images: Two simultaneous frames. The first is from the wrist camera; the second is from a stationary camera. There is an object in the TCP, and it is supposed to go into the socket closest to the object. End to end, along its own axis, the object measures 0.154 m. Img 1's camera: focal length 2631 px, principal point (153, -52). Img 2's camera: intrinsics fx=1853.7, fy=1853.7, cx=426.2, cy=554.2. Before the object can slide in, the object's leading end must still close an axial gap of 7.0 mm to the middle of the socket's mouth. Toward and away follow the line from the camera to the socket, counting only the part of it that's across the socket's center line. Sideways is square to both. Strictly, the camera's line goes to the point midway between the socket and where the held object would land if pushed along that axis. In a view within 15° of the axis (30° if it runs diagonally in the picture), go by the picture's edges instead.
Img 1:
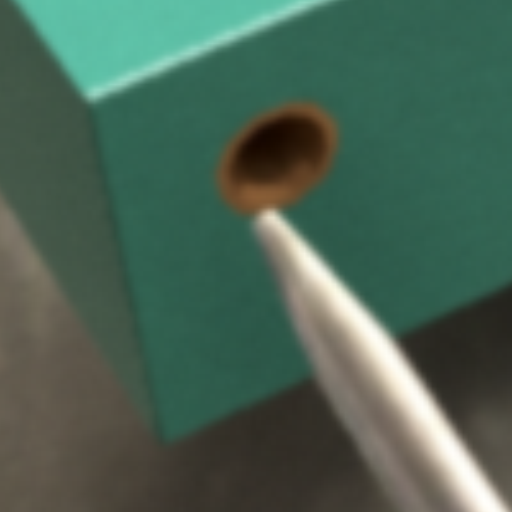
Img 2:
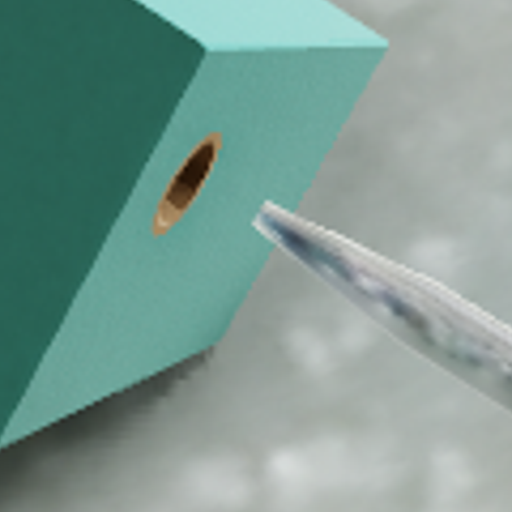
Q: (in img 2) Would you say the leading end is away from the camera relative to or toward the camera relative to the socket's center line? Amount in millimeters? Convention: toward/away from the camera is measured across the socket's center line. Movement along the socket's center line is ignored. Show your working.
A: Img 2: leading end at (261, 214), socket at (186, 184)
Img 1: leading end at (265, 223), socket at (277, 159)
Let g be the gap along the axis, d the offset away from img 2's camera, and s the offset downward in img 2
s ≈ -1.2 mm
In img 2 it looks 5.7 mm out along the axis: 0.97 g + 0.25 d = 5.7
In img 1 it looks -3.1 mm across the axis (right is positive): 0.82 d - 0.57 s = -3.1
Solving: g = 7.1 mm, d = -4.6 mm
Final answer: 4.6 mm toward
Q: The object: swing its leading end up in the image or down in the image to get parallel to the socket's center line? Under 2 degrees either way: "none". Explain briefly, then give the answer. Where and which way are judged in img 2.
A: Leading end at (261, 214)
10 mm back along its center line: (374, 285)
If it were straight, that would be at (374, 289)
The difference has a component of 2.9 px up in the image
At about 13.76 px/mm, that's 2.9 / 13.76 = 0.2 mm
Its rear end leans asin(0.2 / 10) = 1° that way, so its leading end points down in the image
Final answer: none
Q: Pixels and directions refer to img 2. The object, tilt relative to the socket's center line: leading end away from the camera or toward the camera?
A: Away
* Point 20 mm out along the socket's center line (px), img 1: (425, 348)
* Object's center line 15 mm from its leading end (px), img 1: (363, 372)
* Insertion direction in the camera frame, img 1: [-0.42, -0.53, 0.74]
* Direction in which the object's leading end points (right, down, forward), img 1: [-0.36, -0.52, 0.78]
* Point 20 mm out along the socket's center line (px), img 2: (405, 328)
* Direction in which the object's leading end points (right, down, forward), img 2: [-0.83, -0.54, 0.11]
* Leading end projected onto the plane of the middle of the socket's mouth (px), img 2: (182, 162)
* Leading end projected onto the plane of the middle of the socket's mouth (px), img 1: (218, 159)
